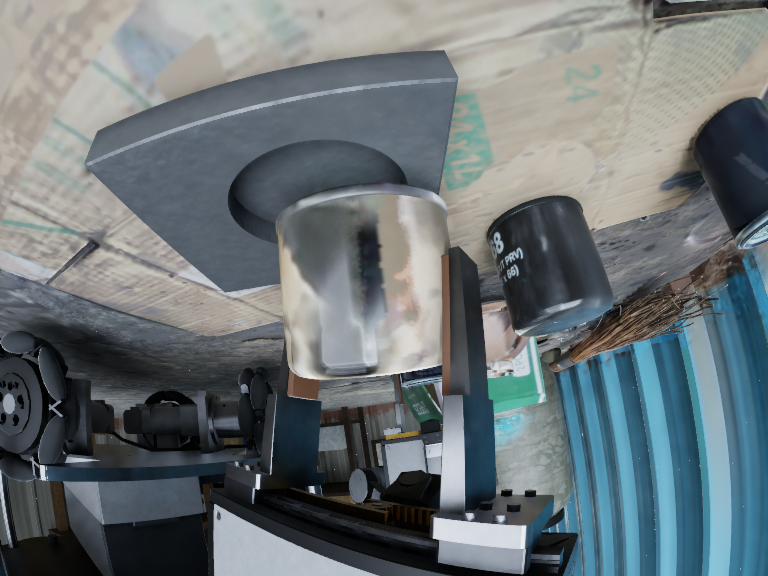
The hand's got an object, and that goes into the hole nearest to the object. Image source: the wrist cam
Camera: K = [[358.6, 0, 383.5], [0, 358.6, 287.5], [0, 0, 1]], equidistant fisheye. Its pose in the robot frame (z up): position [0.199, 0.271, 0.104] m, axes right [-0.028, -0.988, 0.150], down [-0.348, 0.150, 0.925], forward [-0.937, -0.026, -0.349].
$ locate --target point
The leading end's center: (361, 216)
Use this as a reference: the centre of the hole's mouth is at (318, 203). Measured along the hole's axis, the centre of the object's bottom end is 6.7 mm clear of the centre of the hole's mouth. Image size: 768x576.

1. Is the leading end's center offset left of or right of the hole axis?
Right
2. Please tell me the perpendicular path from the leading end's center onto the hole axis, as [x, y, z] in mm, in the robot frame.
[3.7, 16.1, 0.0]
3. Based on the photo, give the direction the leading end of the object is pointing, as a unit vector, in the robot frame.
[0.21, -0.04, -0.98]
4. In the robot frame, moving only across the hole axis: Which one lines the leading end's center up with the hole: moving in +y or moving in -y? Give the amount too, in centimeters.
1.61 cm +y
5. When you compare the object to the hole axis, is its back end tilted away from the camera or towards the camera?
Away
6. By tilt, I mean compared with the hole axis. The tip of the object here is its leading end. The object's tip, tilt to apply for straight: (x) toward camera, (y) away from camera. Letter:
y
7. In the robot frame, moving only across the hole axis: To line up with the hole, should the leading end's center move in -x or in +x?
+x
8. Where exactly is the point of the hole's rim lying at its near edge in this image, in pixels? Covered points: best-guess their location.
(306, 140)
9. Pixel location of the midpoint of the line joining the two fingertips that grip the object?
(374, 280)
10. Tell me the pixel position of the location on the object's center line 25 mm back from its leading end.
(367, 277)
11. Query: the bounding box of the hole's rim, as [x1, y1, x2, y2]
[228, 139, 408, 247]
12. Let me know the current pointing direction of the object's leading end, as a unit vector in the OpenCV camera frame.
[-0.11, -0.98, 0.15]
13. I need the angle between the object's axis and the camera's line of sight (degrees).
70
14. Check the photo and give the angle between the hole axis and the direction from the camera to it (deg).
55
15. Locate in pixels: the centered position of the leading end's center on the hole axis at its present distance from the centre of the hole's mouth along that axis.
(319, 217)
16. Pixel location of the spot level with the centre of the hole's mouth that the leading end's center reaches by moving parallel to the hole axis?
(359, 202)
